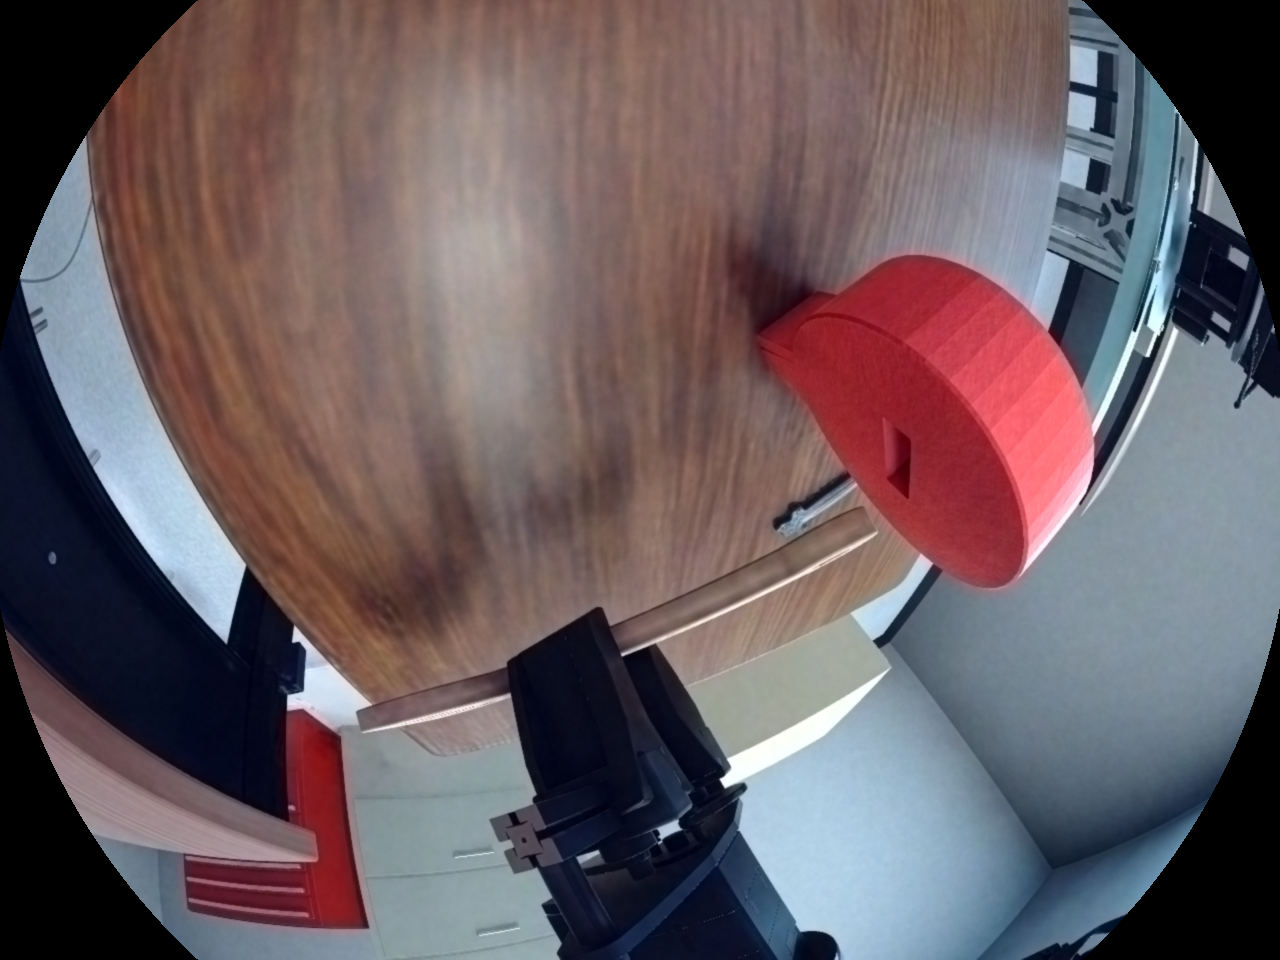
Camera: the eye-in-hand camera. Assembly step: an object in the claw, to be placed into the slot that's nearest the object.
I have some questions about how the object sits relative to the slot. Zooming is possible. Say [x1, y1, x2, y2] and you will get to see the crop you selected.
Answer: [590, 330, 1090, 830]
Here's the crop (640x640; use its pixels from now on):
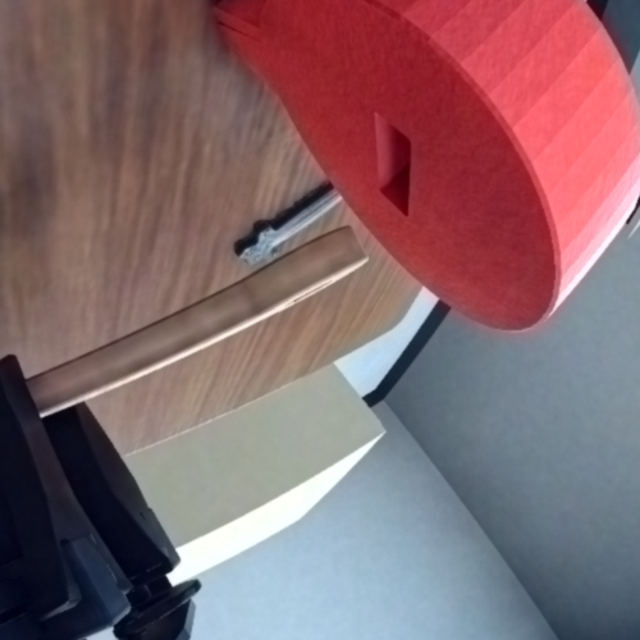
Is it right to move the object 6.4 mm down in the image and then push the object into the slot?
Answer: Not yet. That move goes the wrong way. Swing the object's rear end 11.0 degrees down in the image, pivoting on its leading end. Roll it 19.2 degrees counterclockwise, as seen from its rear end. Move the object 6.4 mm up in the image. Then push it straight in.
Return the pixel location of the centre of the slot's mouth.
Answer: (393, 168)
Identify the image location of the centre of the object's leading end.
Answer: (359, 244)
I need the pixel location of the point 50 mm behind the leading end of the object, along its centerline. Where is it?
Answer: (116, 365)
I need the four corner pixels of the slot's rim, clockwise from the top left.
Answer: (374, 110), (411, 140), (407, 217), (378, 190)
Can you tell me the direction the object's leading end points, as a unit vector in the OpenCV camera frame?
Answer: [0.87, -0.45, -0.17]
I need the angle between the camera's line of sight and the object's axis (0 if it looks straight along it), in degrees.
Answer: 76.2 degrees
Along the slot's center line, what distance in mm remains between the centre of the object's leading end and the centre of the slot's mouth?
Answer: 14.6 mm
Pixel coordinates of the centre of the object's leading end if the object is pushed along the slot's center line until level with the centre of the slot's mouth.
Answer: (414, 195)
